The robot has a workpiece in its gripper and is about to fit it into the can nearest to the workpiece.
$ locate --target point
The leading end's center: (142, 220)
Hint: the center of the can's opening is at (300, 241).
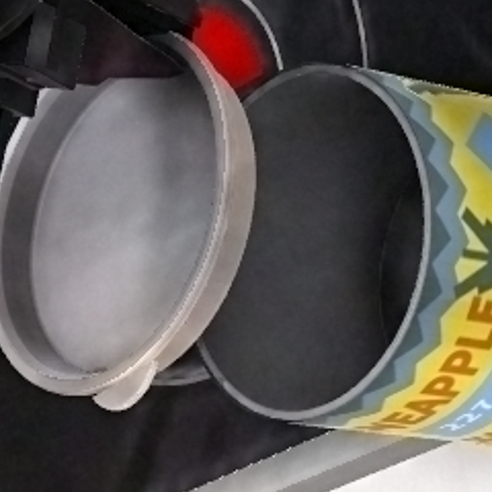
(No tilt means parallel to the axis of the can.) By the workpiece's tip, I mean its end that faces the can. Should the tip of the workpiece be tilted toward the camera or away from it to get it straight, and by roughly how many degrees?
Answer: Away from the camera, 3°

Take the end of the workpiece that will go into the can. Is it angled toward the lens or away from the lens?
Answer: Toward the lens

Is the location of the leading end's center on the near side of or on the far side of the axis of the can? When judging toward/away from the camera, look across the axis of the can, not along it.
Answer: Far side

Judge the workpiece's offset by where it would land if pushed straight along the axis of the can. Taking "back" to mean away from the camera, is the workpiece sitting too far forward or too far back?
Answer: too far back

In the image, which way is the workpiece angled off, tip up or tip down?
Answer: Tip down
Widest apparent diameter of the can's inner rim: 340 px
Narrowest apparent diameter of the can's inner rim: 231 px
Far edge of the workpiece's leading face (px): (45, 205)
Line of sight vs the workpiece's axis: 53°
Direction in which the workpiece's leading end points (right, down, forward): [0.71, 0.23, 0.66]
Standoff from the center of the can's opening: 0.0212 m
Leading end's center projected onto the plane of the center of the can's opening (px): (233, 235)
